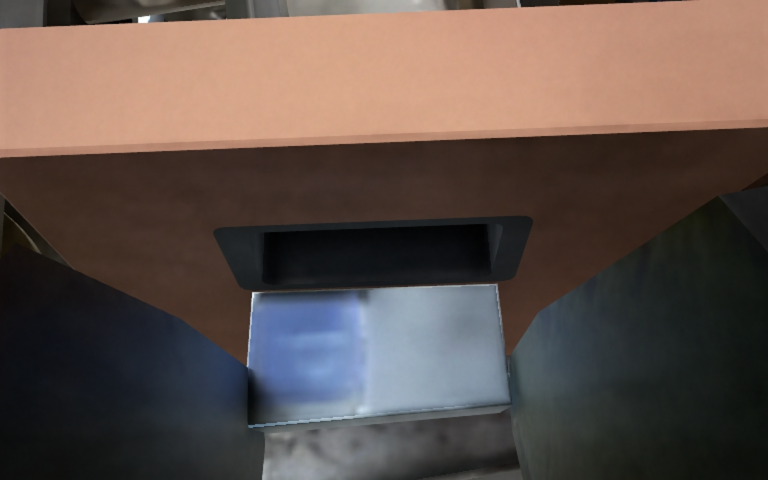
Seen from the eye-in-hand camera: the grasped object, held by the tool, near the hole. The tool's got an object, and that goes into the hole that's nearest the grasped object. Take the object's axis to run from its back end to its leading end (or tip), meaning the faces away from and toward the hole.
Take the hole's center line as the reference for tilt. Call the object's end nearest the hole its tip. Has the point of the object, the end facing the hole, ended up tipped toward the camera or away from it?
Toward the camera

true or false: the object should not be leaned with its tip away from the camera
false

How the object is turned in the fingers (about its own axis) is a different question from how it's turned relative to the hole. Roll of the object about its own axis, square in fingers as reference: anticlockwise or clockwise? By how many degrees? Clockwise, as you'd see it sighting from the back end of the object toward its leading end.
clockwise, 0.2 deg

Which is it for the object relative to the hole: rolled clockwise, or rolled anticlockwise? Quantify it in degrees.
0.0 deg

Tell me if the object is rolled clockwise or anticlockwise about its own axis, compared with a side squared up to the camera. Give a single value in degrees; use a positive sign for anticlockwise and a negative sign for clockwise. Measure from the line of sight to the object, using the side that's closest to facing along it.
1.4

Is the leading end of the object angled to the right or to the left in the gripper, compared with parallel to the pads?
right

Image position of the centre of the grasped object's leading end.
[376, 298]

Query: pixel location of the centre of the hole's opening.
[375, 256]

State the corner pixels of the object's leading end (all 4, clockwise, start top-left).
[249, 289], [499, 281], [485, 306], [269, 314]

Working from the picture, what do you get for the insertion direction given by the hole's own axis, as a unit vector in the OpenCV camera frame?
[-0.03, -0.89, 0.45]

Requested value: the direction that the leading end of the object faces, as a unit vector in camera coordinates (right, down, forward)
[-0.03, -0.95, 0.30]

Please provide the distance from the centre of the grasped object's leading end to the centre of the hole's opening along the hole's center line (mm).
5.8 mm

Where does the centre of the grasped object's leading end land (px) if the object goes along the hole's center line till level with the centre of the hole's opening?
[374, 256]

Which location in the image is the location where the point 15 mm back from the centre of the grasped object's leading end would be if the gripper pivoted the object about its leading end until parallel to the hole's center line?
[379, 420]
